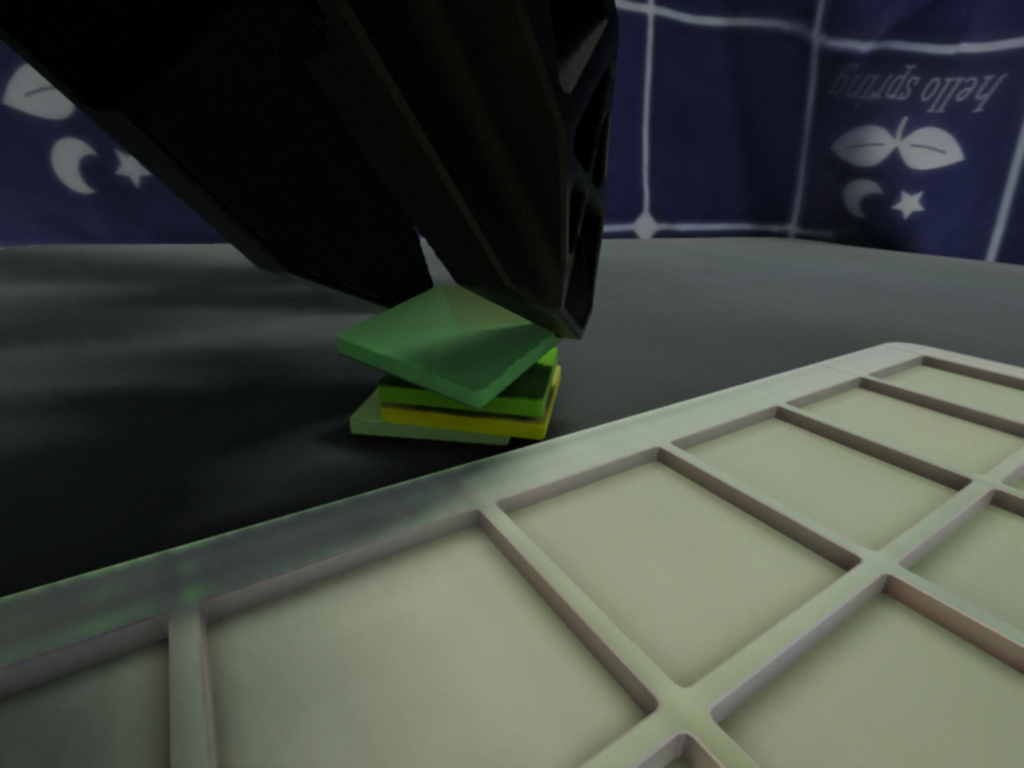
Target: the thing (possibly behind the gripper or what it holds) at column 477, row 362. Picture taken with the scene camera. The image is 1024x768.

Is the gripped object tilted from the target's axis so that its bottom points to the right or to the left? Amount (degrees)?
0°
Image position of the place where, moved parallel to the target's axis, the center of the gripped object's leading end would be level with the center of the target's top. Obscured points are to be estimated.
(457, 374)
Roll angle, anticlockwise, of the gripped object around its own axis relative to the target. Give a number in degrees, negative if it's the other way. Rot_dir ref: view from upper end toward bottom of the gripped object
-21
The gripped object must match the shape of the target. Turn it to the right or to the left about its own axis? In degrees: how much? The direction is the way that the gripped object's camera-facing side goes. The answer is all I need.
21° right
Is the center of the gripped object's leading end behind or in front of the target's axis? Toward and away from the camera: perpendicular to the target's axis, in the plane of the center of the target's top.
in front
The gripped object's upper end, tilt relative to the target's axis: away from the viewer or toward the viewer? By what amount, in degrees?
11° toward
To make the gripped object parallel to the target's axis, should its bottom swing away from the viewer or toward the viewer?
toward
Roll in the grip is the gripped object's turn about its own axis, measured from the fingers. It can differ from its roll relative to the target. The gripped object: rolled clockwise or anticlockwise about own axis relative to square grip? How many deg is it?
2° anticlockwise
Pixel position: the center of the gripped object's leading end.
(457, 344)
